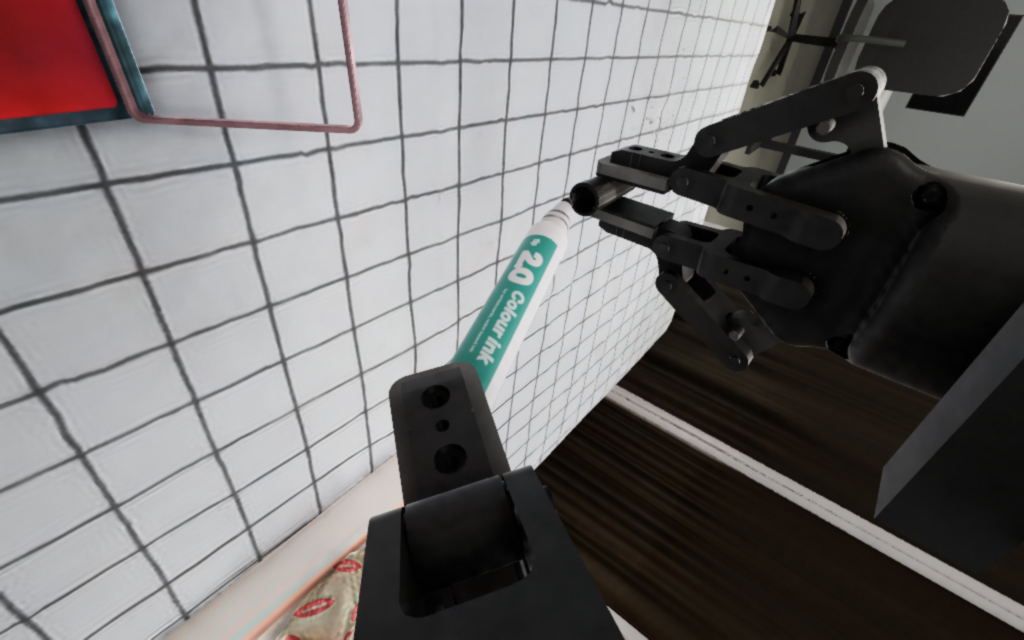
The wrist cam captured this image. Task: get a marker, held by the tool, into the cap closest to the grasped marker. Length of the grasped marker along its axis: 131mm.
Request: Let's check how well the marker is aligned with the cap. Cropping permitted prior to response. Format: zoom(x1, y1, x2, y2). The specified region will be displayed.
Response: zoom(500, 100, 650, 250)
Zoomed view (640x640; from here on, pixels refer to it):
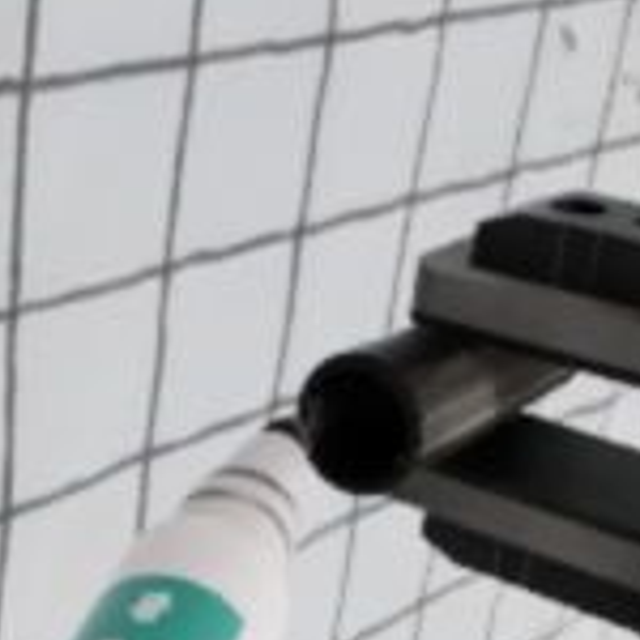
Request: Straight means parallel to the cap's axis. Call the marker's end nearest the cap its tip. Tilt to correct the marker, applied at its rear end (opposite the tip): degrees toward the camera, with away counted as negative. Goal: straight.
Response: -9°
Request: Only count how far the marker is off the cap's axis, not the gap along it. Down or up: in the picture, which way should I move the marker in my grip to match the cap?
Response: down
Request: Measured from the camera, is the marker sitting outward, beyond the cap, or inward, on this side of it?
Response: Inward
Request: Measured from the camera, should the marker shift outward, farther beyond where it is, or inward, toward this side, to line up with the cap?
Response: Outward
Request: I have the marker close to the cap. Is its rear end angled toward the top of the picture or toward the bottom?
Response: Bottom
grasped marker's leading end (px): [294, 421]
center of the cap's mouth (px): [354, 427]
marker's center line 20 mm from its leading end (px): [238, 526]
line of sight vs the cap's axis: 35 deg
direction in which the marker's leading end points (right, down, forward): [0.34, -0.67, 0.66]
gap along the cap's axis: 19.4 mm
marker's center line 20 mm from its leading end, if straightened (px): [178, 476]
